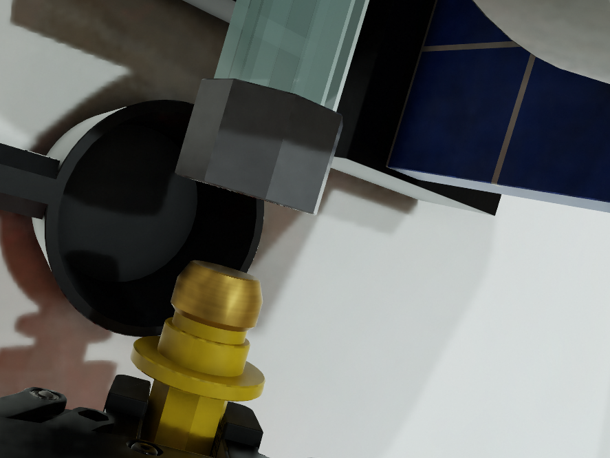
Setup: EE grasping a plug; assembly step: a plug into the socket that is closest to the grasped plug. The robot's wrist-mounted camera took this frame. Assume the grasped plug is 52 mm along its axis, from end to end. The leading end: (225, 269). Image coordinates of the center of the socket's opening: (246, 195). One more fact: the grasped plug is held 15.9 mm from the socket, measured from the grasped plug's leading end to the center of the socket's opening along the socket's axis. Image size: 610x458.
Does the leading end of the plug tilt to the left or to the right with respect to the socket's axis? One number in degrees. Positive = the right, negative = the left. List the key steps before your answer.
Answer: Leading end at (225, 269)
30 mm back along its center line: (185, 410)
If it were straight, that would be at (184, 409)
The difference has a component of 1.6 px to the right
At about 4.86 px/mm, that's 1.6 / 4.86 = 0.3 mm
Its back end leans asin(0.3 / 30) = 1° that way, so its leading end points to the left
Answer: -1
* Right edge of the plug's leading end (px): (263, 280)
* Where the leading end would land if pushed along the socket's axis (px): (247, 195)
